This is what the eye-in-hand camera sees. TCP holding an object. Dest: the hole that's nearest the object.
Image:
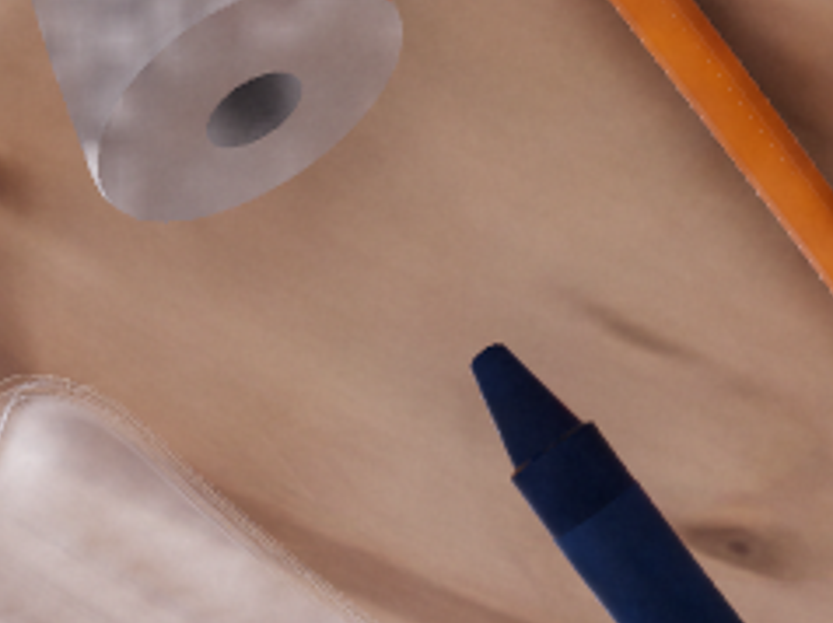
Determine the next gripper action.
Shift the object 6 mm left and 4 mm closer to the camera. Then guide it straight in.
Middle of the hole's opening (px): (254, 110)
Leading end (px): (484, 352)
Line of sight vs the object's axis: 81°
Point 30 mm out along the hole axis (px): (442, 423)
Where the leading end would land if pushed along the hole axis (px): (324, 97)
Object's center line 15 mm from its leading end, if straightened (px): (595, 508)
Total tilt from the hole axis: 2°
